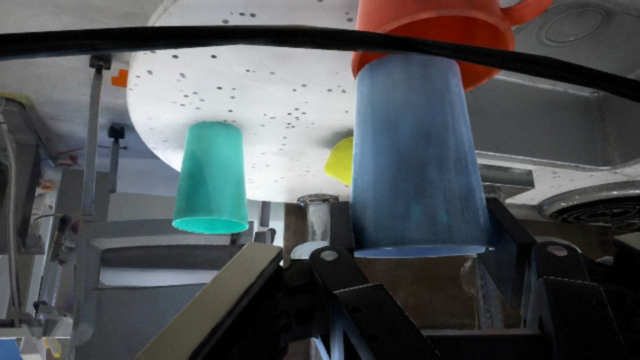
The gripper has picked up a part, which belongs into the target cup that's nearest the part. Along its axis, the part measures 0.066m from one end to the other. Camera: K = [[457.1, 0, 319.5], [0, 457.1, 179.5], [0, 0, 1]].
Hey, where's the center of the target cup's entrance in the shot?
x=430, y=64
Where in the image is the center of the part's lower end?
x=406, y=75
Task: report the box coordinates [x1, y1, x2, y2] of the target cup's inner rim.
[357, 16, 508, 99]
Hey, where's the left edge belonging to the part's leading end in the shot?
x=356, y=81
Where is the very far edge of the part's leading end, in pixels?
x=410, y=95
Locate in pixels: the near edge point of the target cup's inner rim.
x=427, y=18
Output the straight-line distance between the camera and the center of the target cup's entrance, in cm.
17.9 cm
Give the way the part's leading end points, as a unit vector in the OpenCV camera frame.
[-0.02, -0.97, 0.23]
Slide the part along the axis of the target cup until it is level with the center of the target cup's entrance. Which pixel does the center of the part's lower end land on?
x=406, y=68
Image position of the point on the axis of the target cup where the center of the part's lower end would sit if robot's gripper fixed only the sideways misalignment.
x=431, y=70
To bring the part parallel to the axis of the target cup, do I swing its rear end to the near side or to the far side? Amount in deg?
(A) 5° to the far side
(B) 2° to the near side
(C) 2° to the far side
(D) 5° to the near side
D
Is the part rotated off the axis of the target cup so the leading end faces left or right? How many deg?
1° right
